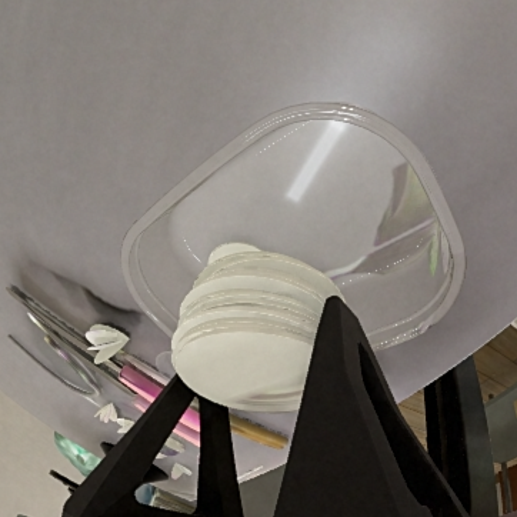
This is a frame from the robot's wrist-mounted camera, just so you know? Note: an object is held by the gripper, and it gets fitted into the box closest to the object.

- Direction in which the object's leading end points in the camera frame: [0.02, -0.72, 0.70]
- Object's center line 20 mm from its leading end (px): (258, 352)
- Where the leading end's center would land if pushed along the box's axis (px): (270, 289)
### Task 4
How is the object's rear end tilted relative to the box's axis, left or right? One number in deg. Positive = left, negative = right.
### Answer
-10
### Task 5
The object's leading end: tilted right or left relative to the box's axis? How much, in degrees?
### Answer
10° left
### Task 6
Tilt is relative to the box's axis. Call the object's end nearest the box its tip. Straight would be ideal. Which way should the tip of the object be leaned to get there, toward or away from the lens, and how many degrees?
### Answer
Away from the lens, 4°
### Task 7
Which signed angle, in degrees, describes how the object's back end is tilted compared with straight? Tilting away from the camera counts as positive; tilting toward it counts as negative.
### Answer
+4°
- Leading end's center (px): (264, 304)
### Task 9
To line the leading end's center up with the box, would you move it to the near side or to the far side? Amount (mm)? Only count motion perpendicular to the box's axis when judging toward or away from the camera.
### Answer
0.7 mm to the near side
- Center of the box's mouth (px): (269, 287)
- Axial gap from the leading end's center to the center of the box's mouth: 9.2 mm
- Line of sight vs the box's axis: 42°
